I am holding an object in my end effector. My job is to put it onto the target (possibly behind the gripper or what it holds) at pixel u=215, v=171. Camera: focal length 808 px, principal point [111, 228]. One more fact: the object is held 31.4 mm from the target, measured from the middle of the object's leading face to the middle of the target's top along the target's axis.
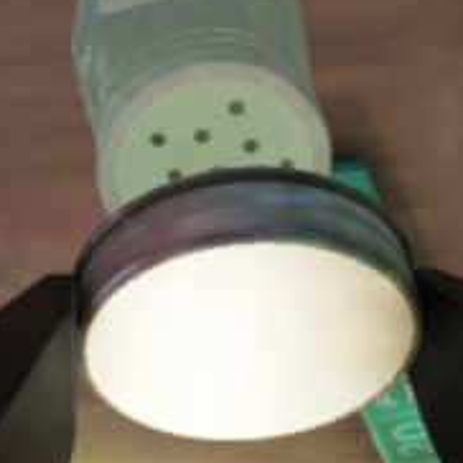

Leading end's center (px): [238, 290]
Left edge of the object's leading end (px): [76, 313]
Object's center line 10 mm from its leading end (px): [245, 351]
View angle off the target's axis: 29.6 deg
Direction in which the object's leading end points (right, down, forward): [0.02, -0.71, 0.70]
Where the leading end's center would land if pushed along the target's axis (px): [215, 175]
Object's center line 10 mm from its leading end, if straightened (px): [248, 339]
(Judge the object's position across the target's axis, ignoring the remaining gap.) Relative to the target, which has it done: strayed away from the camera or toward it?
away
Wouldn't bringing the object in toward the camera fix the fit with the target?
Yes
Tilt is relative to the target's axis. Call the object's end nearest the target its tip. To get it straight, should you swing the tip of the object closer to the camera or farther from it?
farther
